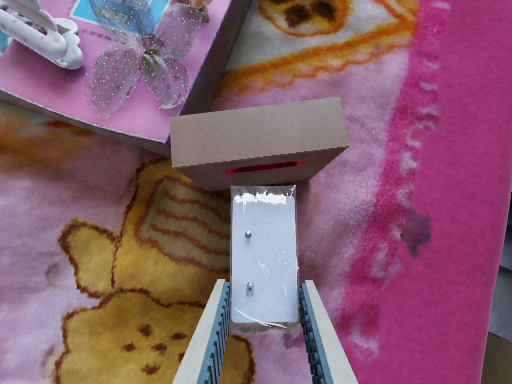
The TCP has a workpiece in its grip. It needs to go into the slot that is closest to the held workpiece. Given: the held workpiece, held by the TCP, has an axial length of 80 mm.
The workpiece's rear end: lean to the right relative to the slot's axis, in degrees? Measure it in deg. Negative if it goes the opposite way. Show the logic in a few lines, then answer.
Leading end at (263, 185)
50 mm back along its center line: (263, 274)
If it were straight, that would be at (275, 274)
The difference has a component of 11.2 px to the left
At about 1.82 px/mm, that's 11.2 / 1.82 = 6.2 mm
Its rear end leans asin(6.2 / 50) = 7° that way, so its leading end points to the right
Answer: -7
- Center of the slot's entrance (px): (264, 167)
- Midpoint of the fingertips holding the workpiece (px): (264, 296)
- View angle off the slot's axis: 74 degrees
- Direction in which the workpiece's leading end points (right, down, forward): [0.00, -0.99, 0.14]
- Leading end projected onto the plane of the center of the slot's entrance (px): (260, 166)
